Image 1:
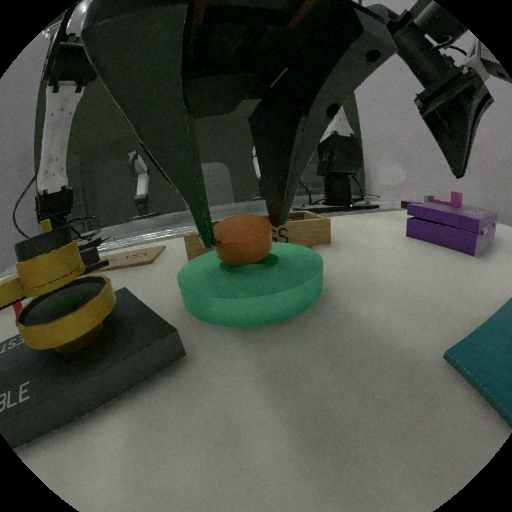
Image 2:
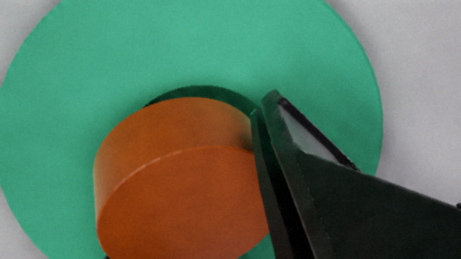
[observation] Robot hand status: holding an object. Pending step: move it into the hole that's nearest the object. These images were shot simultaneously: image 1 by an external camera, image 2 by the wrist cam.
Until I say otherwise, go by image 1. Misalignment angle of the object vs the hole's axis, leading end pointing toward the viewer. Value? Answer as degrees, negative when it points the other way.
-18
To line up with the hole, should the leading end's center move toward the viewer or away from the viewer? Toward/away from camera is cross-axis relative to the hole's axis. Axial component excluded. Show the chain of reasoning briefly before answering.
Image 1: leading end at (243,247), hole at (249,261)
Image 2: leading end at (180,166), hole at (200,161)
Let g be the gap along the axis, d the offset away from image 1's camera, and s the offset to the right in image 1
s ≈ -2.2 mm
In image 1 it looks 9.1 mm out along the axis: 0.94 g + 0.33 d = 9.1
In image 2 it looks 0.3 mm out along the axis: 0.46 g - 0.8 d - 0.39 s = 0.3
Solving: g = 7.9 mm, d = 5.2 mm
Answer: toward
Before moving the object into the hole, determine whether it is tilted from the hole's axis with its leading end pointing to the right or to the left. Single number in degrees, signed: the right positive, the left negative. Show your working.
Leading end at (243,247)
10 mm back along its center line: (241,233)
If it were straight, that would be at (242,232)
The difference has a component of 0.6 px to the left
At about 1.63 px/mm, that's 0.6 / 1.63 = 0.4 mm
Its rear end leans asin(0.4 / 10) = 2° that way, so its leading end points to the right
Answer: 2
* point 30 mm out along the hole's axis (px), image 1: (243,213)
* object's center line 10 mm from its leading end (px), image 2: (190,200)
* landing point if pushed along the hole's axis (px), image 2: (179,150)
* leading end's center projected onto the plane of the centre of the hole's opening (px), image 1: (245,259)
